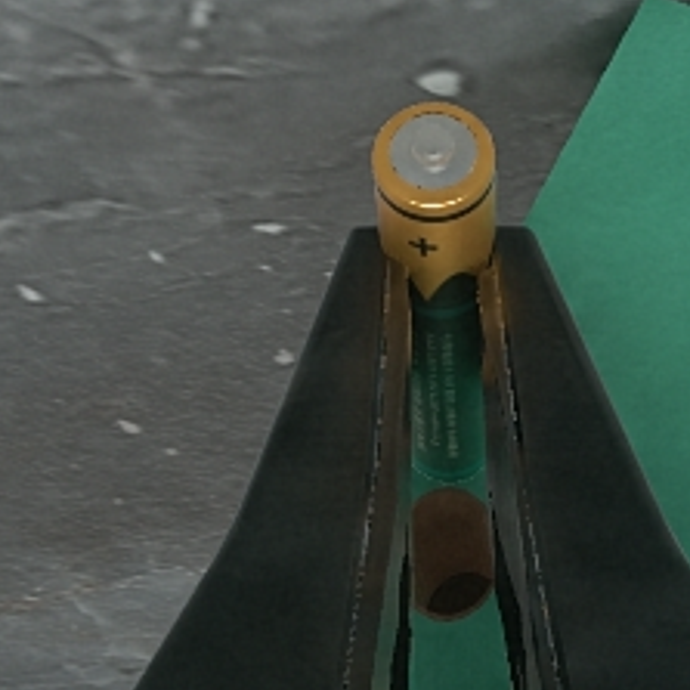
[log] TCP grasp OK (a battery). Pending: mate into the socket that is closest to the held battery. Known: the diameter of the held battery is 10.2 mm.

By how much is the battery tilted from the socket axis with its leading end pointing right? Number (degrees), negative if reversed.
-5

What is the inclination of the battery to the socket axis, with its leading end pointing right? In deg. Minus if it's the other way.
-5

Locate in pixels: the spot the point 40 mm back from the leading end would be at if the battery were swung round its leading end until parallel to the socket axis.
(389, 181)

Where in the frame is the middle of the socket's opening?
(446, 551)

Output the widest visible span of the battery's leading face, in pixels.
109 px

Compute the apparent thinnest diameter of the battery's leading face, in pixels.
98 px

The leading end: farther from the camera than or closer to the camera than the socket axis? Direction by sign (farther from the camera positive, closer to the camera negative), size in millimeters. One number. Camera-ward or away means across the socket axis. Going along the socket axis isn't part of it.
3.4

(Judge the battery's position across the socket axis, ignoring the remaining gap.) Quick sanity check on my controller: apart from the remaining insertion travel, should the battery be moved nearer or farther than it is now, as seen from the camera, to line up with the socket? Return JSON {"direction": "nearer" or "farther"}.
{"direction": "nearer"}

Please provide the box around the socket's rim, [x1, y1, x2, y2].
[397, 492, 497, 614]

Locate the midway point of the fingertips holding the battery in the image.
(441, 295)

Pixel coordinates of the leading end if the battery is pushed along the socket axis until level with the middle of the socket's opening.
(466, 504)

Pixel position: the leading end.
(448, 430)

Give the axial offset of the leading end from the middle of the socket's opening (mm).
15.7 mm
